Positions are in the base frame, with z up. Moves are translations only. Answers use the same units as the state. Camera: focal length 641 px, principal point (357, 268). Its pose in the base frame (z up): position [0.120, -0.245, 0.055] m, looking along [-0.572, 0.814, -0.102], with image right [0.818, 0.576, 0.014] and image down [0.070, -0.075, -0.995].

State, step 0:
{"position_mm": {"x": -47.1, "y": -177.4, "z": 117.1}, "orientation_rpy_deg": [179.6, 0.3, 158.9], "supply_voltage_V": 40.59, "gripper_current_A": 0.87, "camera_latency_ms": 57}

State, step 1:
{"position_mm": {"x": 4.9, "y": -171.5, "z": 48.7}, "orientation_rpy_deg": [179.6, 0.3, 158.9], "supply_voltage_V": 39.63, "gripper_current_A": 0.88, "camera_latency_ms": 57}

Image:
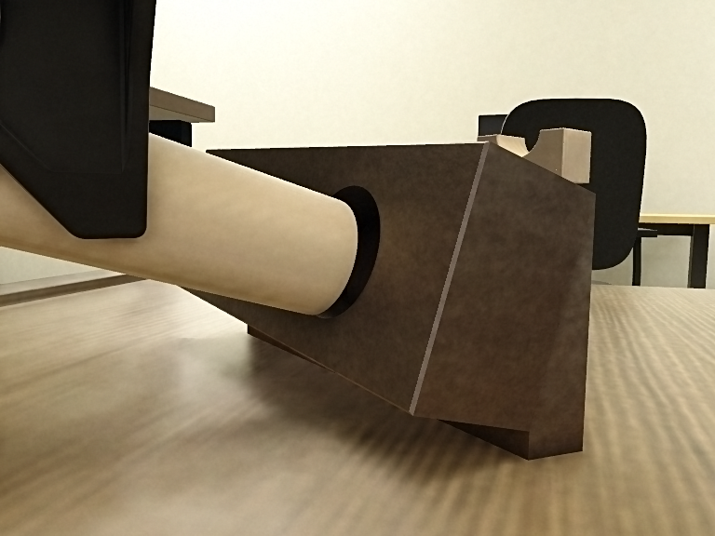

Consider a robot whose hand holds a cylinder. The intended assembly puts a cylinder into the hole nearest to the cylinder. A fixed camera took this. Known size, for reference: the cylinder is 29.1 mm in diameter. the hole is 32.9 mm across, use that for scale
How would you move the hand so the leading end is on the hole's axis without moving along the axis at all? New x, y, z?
{"x": 9.5, "y": -172.7, "z": 50.6}
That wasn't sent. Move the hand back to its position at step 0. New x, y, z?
{"x": -47.1, "y": -177.4, "z": 117.1}
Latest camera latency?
57 ms
